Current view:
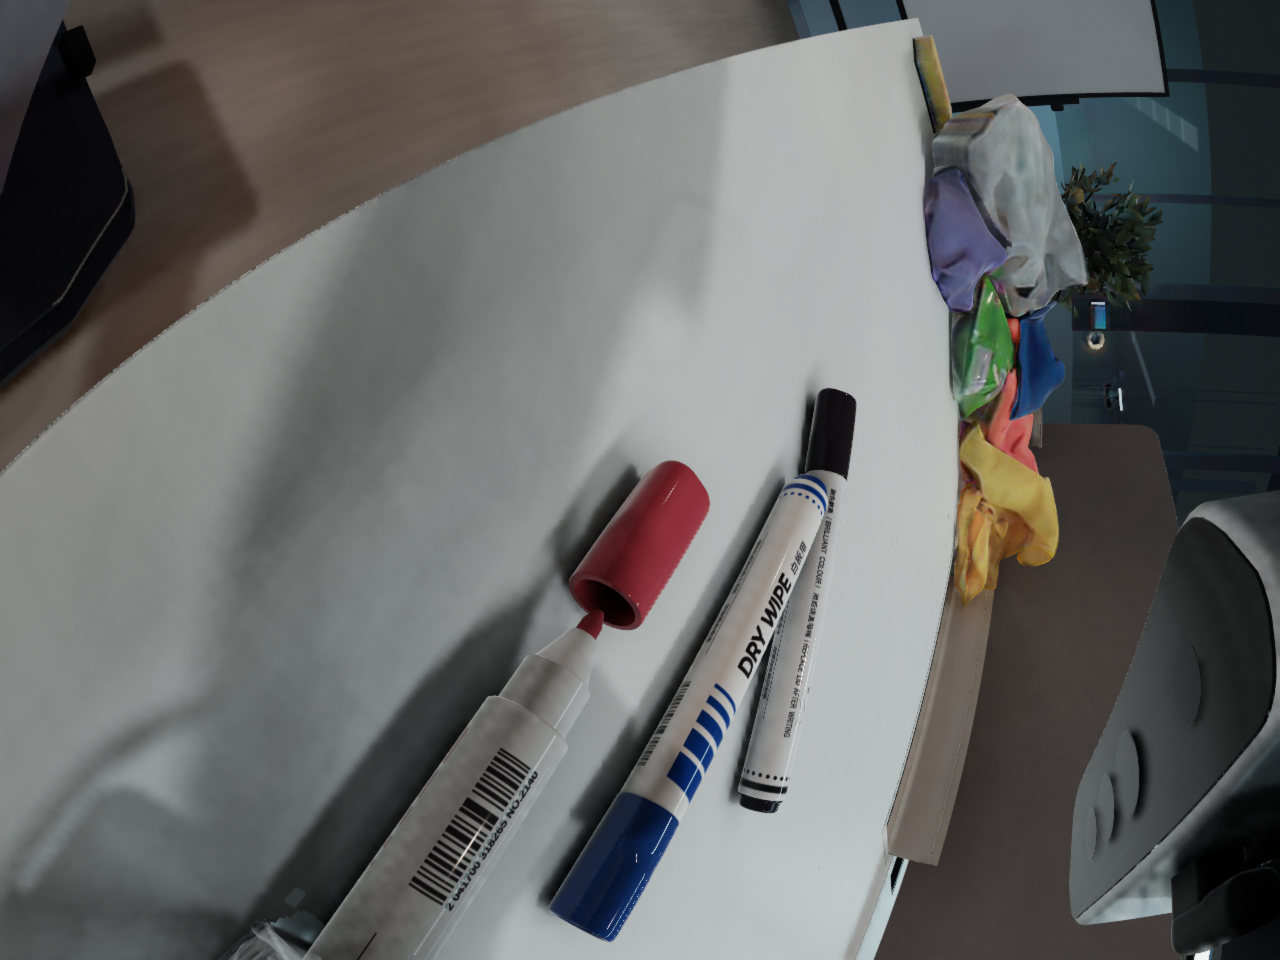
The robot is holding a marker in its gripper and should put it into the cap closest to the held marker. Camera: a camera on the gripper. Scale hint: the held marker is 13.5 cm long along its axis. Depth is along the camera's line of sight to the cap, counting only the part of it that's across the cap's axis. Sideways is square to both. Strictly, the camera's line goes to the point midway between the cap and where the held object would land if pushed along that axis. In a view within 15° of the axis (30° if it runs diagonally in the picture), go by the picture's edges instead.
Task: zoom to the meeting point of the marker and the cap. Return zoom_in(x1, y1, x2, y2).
zoom_in(480, 560, 690, 770)
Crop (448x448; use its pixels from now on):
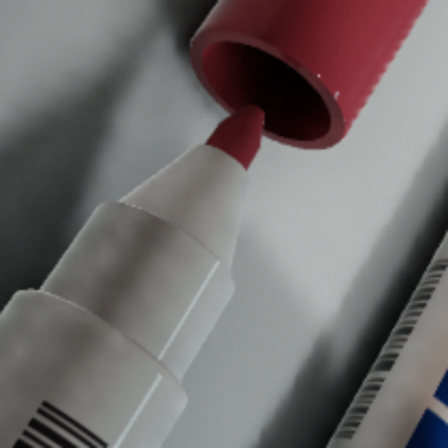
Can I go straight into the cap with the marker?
No. Shift the marker 3 mm away from the viewer. Then slide it straight in.
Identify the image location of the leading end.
(257, 107)
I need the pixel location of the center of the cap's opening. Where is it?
(265, 92)
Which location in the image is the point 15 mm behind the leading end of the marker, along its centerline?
(160, 256)
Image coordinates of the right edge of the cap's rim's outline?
(327, 133)
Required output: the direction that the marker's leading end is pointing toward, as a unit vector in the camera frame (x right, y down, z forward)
[0.45, -0.64, 0.62]
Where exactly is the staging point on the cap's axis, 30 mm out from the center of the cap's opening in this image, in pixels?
(64, 389)
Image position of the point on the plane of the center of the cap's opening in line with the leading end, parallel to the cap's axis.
(275, 81)
